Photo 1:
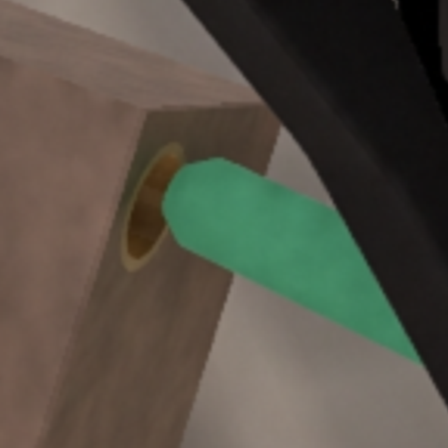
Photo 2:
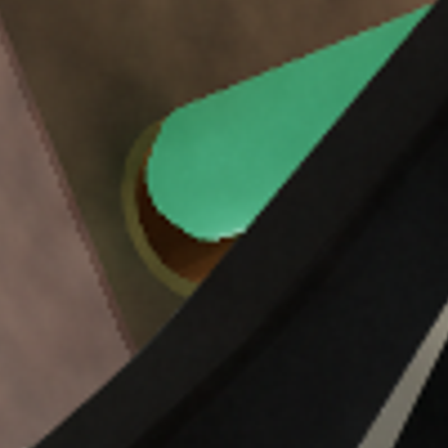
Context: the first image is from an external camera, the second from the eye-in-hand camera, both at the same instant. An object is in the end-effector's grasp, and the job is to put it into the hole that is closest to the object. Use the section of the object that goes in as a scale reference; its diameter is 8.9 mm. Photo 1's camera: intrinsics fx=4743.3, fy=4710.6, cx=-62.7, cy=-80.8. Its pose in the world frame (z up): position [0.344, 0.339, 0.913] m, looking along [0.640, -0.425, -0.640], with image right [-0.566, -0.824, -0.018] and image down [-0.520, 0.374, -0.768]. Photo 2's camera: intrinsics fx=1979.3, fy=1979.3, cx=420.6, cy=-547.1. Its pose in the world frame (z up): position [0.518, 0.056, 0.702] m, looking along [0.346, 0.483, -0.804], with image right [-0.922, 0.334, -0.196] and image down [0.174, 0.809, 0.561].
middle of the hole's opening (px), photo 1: (153,206)
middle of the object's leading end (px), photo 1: (178,191)
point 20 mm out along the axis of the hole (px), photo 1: (358,283)
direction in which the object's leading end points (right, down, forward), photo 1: [-0.81, -0.37, 0.46]
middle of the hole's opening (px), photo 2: (194,205)
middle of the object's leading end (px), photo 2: (175,181)
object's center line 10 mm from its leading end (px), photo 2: (285,140)
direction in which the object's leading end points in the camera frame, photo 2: [-0.76, 0.43, 0.48]
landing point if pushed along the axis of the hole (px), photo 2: (164,186)
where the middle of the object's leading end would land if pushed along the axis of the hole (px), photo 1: (167,186)
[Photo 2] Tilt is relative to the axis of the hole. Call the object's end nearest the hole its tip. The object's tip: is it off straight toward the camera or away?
Toward, by 4°.
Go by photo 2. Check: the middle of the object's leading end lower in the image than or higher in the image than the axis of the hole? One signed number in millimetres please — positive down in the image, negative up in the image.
-2.0
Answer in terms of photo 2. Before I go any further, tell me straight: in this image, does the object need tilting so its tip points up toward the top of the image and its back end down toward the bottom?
No
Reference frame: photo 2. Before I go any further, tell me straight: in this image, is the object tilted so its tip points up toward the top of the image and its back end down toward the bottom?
Yes
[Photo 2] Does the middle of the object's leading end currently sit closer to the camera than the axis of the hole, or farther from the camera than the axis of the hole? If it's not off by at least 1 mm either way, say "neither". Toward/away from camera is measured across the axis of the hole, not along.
closer
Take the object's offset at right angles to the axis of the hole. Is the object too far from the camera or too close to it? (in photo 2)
Too close to the camera, by 1.8 mm.
